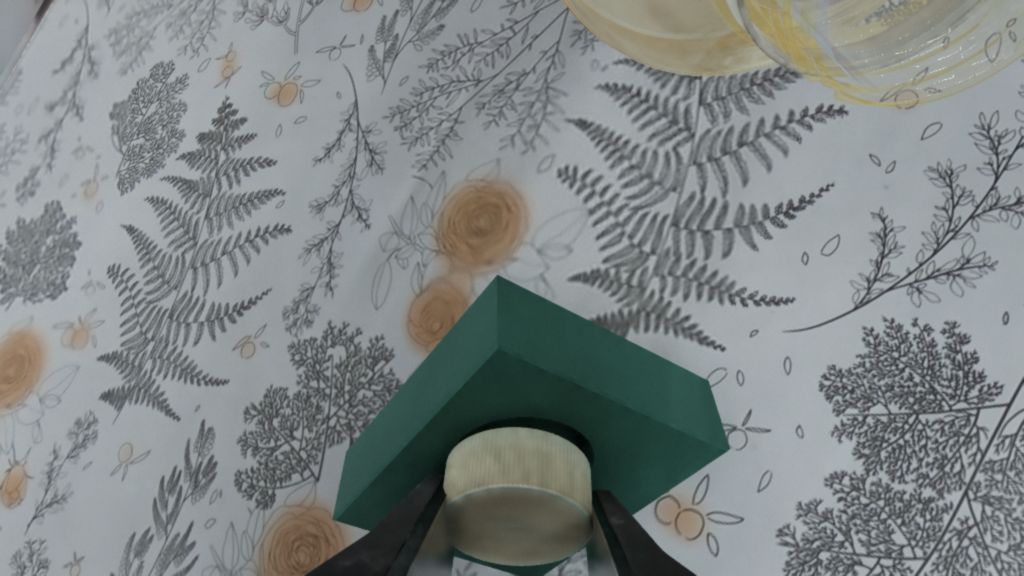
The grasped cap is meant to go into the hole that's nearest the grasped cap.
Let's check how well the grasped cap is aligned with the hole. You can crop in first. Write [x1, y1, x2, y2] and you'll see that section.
[430, 316, 690, 576]
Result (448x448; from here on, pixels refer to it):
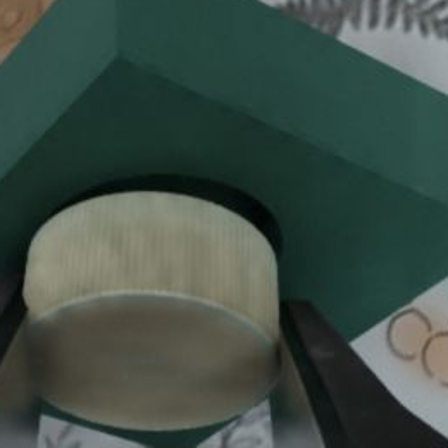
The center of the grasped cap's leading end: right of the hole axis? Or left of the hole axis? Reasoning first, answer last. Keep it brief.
Leading end at (151,267), hole at (159,251)
Gap along the axis ≈ 3.6 mm
Pushed straight in, it lands at (151,242)
Its miss has a component of 8.2 px left
Scale that way ≈ 7.96 px/mm
Offset = 8.2 / 7.96 = 1.0 mm
Final answer: Left
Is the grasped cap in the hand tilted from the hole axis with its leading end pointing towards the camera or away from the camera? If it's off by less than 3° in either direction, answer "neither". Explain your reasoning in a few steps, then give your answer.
If it were straight, the grasped cap would be seen about 57° from end-on
It's seen about 56° from end-on
Its rear end leans 57 - 56 = 1° towards the camera, so its leading end points away from the camera
Final answer: neither
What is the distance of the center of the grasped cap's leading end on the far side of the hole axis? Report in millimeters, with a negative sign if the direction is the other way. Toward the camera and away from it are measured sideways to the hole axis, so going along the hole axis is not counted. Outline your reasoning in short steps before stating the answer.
Leading end at (151,267), hole at (159,251)
Gap along the axis ≈ 3.6 mm
Pushed straight in, it lands at (151,242)
Its miss has a component of 9.0 px towards the camera
Scale that way ≈ 4.63 px/mm
Offset = 9.0 / 4.63 = 1.9 mm
Final answer: -1.9
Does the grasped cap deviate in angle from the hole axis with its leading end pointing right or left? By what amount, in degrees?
4° right
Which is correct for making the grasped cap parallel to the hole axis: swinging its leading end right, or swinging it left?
Left
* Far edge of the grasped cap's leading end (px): (154,335)
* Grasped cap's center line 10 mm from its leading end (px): (148,342)
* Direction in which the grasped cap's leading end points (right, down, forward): [0.05, -0.65, 0.76]
